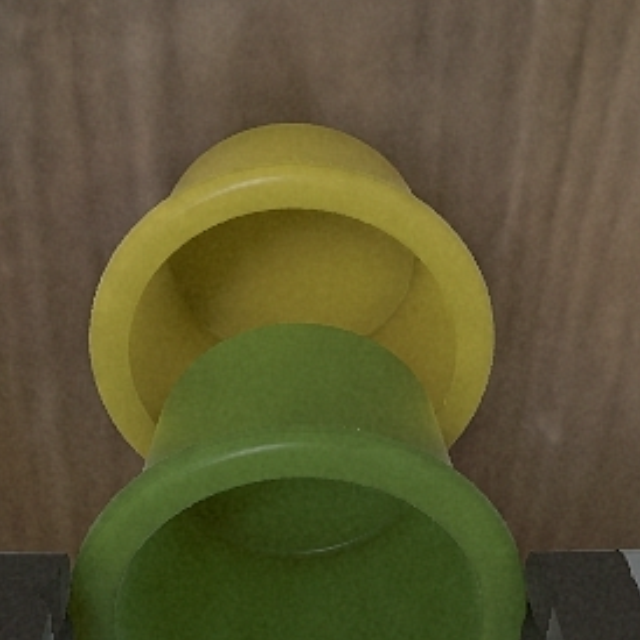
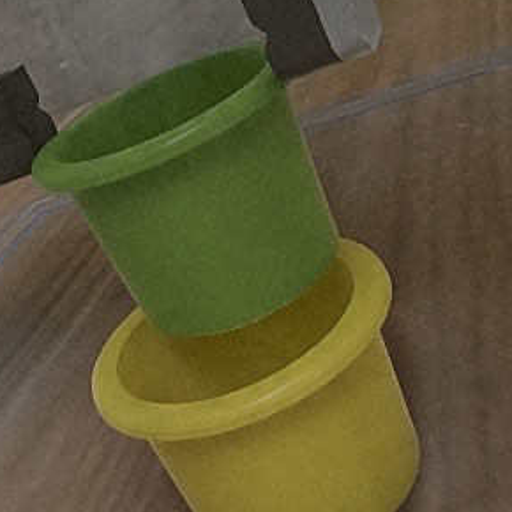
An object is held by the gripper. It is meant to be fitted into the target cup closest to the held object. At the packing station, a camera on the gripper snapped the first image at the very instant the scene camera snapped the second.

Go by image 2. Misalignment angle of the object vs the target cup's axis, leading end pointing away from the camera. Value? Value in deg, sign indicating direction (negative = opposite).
1

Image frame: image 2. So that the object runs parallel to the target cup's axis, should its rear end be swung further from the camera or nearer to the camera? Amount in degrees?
Further, 1°

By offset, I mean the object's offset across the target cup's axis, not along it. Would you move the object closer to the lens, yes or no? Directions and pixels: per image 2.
Yes

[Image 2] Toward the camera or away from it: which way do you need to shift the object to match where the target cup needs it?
Toward

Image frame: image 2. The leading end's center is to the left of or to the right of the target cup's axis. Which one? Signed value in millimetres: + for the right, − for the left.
5.0

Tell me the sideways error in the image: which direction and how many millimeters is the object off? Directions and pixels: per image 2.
Right, 5.0 mm

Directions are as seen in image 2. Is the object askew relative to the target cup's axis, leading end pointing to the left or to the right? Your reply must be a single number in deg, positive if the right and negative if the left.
0
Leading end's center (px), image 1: (298, 443)
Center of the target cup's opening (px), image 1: (294, 359)
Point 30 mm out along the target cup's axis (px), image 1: (295, 500)
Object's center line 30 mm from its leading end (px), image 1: (299, 590)
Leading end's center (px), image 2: (240, 272)
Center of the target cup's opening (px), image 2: (230, 316)
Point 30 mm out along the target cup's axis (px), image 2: (157, 167)
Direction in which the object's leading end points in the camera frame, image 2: [0.43, 0.86, 0.29]
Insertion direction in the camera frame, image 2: [0.42, 0.87, 0.26]
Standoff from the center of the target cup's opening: 1.2 mm
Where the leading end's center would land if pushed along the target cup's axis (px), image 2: (242, 278)
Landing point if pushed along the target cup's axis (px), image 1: (298, 438)
